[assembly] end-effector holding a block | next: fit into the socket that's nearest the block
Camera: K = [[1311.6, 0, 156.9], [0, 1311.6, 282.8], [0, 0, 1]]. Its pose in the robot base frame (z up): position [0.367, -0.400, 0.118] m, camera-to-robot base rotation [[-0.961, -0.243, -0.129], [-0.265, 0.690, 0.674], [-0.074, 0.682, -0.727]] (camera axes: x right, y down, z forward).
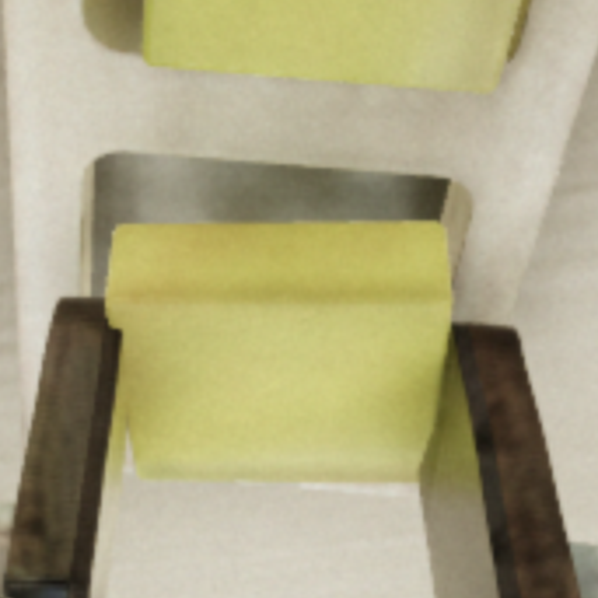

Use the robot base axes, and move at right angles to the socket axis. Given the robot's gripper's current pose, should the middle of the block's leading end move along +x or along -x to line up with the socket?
+x
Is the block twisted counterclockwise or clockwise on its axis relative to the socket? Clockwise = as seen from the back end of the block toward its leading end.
Counterclockwise
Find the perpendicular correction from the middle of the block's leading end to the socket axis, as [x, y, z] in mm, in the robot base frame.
[1.8, 1.1, 0.0]
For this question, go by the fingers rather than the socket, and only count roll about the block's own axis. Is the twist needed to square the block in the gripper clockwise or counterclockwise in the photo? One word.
clockwise
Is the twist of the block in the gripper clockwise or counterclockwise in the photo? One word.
counterclockwise
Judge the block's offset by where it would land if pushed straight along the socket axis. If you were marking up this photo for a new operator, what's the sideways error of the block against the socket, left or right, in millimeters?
Right, 2 mm
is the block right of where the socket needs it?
yes
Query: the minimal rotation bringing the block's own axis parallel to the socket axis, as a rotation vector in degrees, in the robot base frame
[6, 2, 0]
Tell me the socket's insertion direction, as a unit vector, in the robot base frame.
[0.00, 0.00, -1.00]
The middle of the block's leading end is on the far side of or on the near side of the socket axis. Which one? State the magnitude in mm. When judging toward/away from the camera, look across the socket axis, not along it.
0 mm
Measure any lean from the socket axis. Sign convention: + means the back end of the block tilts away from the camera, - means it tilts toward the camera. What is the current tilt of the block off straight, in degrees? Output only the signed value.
+7
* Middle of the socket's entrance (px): x=260, y=306
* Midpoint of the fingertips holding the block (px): x=278, y=367
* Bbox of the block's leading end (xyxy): [112, 216, 446, 406]
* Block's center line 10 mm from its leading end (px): x=278, y=395
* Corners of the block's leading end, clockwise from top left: x=112, y=219, x=446, y=216, x=423, y=406, x=142, y=404
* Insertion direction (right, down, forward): [0.07, -0.68, 0.73]
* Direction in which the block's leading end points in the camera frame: [0.07, -0.76, 0.64]
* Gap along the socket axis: 2 mm
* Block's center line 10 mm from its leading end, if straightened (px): x=278, y=388
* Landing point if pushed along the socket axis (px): x=279, y=304
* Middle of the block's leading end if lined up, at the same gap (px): x=260, y=322
